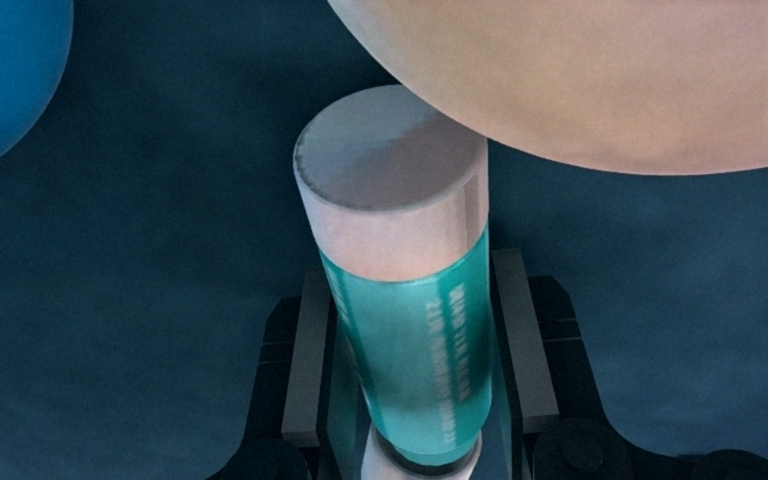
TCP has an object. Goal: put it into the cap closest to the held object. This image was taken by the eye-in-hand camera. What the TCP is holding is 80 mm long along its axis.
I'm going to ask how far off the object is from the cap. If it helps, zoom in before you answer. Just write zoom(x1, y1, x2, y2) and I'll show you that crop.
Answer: zoom(280, 70, 690, 480)
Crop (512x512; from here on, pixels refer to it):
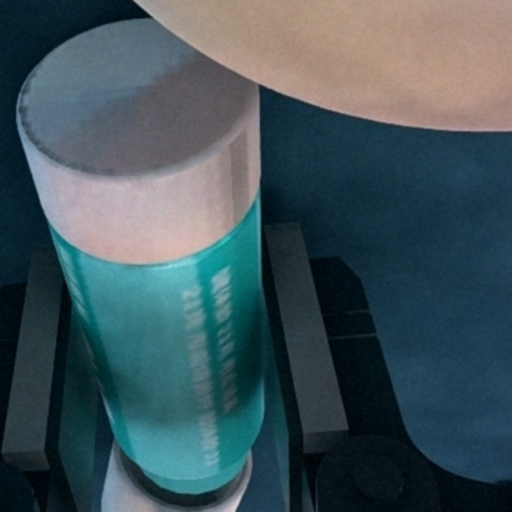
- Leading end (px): [191, 436]
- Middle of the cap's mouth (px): [183, 449]
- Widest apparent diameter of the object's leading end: 121 px
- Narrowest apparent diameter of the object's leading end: 111 px
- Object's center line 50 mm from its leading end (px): [162, 261]
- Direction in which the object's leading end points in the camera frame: [0.13, 0.65, 0.75]
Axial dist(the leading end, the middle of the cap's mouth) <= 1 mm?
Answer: No
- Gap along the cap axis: 8.6 mm
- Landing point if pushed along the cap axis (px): [182, 460]
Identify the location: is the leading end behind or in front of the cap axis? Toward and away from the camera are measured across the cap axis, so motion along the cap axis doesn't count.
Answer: In front
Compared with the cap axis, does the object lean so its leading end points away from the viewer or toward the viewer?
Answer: Away
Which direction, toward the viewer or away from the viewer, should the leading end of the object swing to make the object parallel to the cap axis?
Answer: Toward
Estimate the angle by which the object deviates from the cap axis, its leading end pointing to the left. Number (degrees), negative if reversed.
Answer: -12
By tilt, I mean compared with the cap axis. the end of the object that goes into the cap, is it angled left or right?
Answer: right
